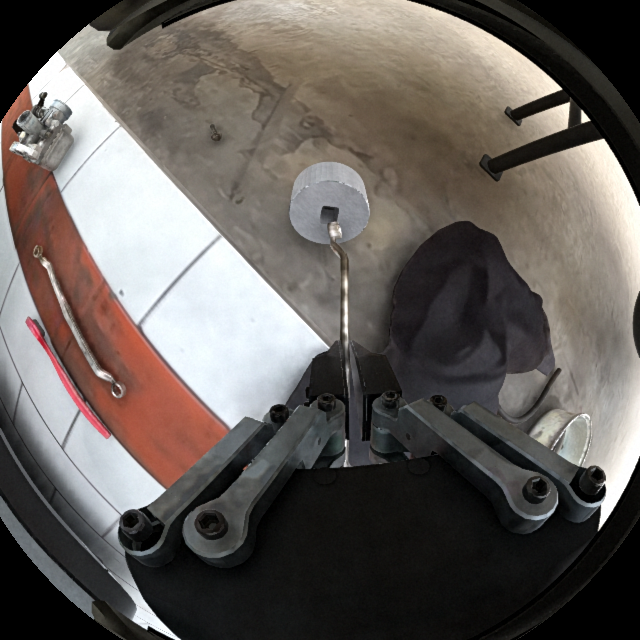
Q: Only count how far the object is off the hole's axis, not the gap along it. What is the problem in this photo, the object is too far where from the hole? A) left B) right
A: B

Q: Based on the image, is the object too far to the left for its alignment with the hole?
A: No

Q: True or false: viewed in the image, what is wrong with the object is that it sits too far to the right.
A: True

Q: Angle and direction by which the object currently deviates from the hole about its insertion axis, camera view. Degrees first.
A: 23° counterclockwise

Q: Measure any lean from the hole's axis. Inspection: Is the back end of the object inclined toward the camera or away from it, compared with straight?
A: The back end is inclined 16° away from the camera.

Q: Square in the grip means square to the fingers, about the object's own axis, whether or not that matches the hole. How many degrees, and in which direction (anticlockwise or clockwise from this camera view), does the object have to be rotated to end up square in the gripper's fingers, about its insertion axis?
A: 13°, clockwise

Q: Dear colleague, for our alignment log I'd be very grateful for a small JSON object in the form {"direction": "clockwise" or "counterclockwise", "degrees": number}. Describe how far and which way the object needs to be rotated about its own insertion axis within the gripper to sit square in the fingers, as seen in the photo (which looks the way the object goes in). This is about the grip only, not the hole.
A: {"direction": "clockwise", "degrees": 13}

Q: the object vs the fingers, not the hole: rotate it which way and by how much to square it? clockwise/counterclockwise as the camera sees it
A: clockwise, 13°
